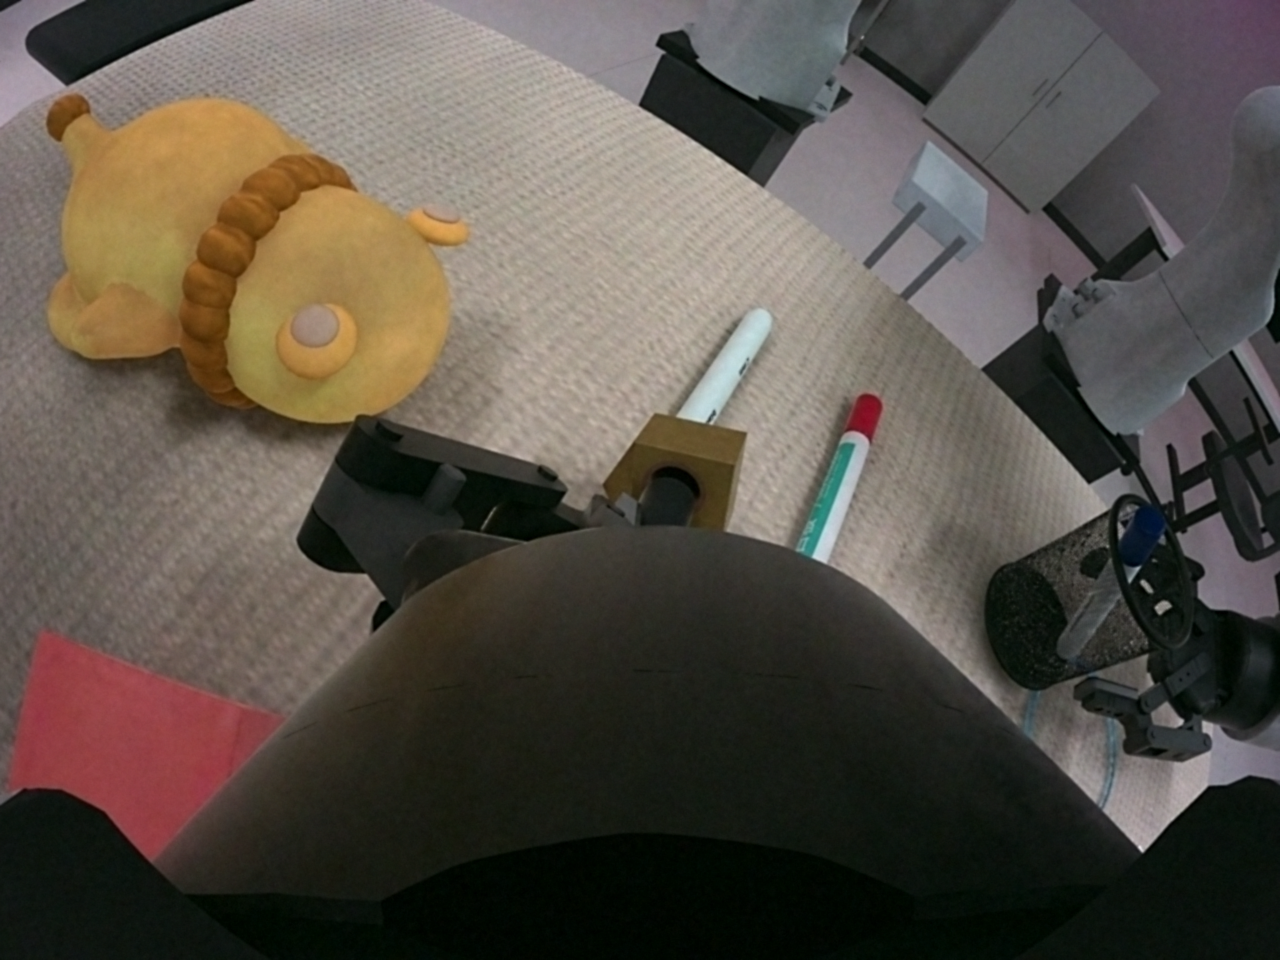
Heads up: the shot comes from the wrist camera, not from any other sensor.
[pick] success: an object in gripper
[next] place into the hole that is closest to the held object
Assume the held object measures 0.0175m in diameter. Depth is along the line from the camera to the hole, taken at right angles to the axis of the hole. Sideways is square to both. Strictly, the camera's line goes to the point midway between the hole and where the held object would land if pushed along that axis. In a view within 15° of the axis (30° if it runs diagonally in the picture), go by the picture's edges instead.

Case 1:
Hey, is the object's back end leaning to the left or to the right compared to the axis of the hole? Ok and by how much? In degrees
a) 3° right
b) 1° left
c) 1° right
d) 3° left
a
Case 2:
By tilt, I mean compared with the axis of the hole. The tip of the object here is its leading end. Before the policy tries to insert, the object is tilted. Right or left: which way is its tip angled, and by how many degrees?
Left, 3 degrees
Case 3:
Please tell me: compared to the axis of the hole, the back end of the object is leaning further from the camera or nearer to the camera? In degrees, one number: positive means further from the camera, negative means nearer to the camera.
-2
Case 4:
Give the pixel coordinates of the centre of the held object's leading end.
(669, 499)
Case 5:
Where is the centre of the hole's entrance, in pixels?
(673, 490)
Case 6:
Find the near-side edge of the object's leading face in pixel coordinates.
(679, 479)
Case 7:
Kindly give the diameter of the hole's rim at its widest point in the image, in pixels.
55 px
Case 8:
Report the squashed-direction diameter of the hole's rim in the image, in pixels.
44 px
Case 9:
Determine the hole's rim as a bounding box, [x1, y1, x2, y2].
[647, 466, 700, 513]
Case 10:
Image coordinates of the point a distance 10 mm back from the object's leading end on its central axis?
(662, 515)
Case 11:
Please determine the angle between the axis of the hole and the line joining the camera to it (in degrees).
36°
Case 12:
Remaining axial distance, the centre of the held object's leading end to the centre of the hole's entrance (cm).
0.50 cm
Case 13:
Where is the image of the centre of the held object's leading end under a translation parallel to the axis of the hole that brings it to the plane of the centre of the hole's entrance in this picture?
(673, 491)
